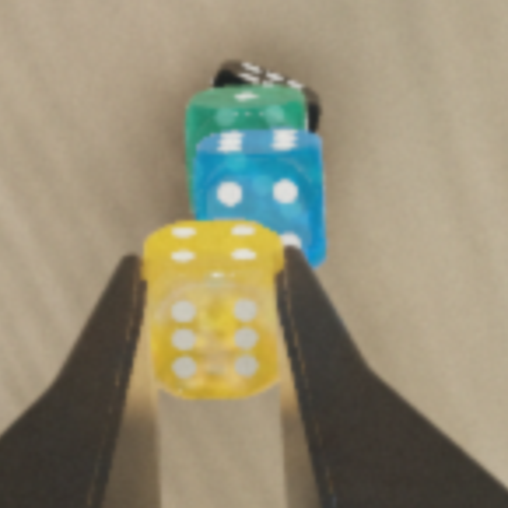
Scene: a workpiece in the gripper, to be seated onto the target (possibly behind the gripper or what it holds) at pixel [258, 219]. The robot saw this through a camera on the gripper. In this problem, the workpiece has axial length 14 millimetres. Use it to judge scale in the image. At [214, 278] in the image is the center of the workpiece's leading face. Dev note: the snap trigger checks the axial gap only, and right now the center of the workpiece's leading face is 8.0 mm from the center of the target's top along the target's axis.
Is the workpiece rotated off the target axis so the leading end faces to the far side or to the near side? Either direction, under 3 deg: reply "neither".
near side

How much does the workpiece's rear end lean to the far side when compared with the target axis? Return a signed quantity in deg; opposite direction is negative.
6

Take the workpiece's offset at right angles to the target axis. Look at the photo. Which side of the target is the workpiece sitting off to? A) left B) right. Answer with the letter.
A

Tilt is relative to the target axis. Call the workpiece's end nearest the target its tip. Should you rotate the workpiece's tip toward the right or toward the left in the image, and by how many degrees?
Toward the right, 5°

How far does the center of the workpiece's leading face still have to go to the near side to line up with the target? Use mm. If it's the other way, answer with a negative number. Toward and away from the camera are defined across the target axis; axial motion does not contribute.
4.7

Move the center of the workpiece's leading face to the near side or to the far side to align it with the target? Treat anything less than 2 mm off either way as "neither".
near side
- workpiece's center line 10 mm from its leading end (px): [214, 320]
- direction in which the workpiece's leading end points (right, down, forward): [0.00, -0.33, 0.94]
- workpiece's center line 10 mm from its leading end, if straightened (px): [208, 310]
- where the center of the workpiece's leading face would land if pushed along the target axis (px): [219, 255]
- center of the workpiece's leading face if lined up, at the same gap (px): [255, 241]
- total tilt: 7 deg
